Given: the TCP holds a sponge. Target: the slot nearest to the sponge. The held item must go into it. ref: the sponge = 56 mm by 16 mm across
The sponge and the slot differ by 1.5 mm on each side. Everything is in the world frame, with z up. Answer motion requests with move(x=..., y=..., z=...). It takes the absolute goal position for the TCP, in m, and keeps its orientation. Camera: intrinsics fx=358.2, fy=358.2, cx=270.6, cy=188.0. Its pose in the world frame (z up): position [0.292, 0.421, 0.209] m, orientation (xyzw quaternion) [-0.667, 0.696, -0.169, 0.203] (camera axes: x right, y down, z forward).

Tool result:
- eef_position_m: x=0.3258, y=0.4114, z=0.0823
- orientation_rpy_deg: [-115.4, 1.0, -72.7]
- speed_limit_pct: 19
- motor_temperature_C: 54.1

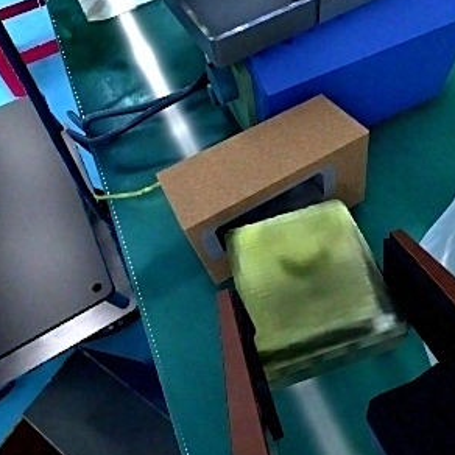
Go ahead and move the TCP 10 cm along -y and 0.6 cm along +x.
move(x=0.3318, y=0.3114, z=0.0823)
